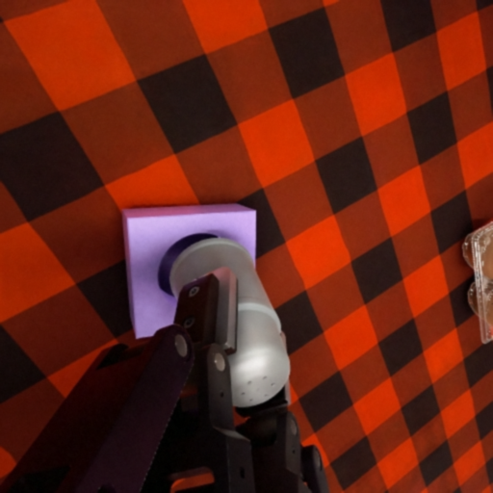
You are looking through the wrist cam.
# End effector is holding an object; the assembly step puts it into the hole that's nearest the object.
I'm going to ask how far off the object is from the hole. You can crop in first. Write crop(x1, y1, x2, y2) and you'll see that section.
crop(140, 190, 390, 440)
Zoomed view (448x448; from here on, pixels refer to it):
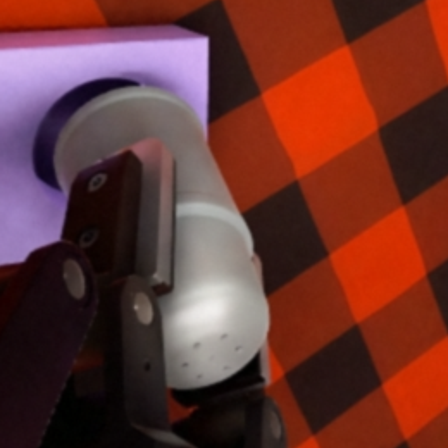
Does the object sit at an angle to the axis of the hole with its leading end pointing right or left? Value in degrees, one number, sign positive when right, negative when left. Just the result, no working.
5
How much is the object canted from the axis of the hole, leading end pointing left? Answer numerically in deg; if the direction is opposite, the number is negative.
-5
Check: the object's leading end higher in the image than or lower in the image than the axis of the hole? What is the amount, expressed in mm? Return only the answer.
1.8 mm higher
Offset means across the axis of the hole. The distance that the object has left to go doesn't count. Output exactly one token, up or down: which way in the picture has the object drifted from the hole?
up
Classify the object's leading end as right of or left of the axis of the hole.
Right
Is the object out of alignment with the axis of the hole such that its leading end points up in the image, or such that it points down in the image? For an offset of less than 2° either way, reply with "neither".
Up
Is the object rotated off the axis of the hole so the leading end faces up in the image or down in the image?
Up
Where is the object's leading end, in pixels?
[130, 150]
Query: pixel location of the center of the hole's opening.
[108, 150]
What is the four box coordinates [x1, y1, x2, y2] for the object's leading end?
[53, 84, 202, 210]
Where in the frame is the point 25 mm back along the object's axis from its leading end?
[151, 205]
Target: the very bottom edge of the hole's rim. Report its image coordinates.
[110, 219]
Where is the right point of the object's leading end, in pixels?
[202, 145]
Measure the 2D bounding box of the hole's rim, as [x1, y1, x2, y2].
[32, 77, 178, 219]
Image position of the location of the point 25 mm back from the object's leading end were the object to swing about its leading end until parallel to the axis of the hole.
[160, 180]
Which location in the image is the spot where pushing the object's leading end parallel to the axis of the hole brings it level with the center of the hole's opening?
[122, 142]
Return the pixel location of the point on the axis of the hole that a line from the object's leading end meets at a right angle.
[116, 158]
